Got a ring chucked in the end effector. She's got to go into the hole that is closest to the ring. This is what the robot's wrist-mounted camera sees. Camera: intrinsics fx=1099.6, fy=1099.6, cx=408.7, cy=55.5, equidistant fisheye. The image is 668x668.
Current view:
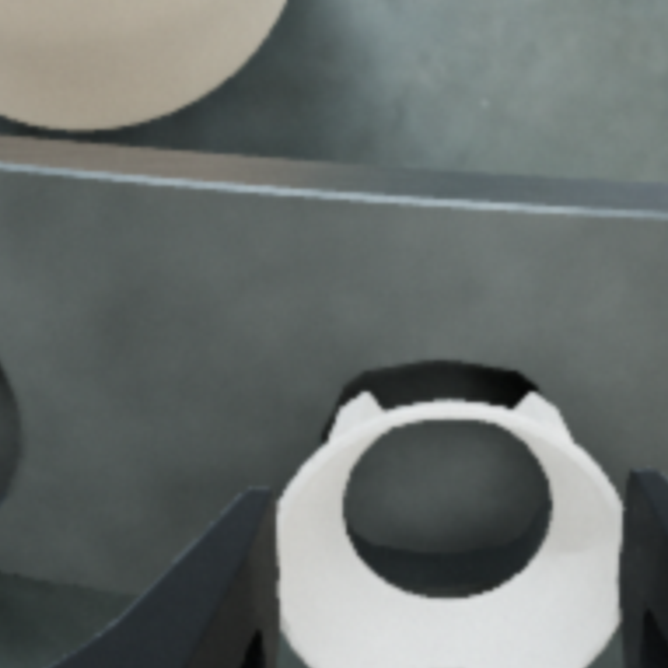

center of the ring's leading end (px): (447, 509)
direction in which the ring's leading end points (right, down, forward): [0.02, -0.01, 1.00]
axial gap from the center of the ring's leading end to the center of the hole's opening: 22 mm
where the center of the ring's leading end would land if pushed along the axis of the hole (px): (446, 443)

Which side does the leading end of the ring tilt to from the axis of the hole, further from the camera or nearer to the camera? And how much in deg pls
further, 1.5°

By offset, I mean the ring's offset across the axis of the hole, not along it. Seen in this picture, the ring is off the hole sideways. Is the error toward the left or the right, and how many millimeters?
Toward the right, 1 mm

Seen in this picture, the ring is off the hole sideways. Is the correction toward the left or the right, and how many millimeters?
Toward the left, 1 mm

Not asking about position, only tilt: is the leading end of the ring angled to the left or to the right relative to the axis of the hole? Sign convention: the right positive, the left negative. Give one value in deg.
-0.4

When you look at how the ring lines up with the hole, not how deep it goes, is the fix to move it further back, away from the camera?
Yes

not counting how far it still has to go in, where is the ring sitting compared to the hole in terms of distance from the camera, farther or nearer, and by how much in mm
nearer, 5 mm
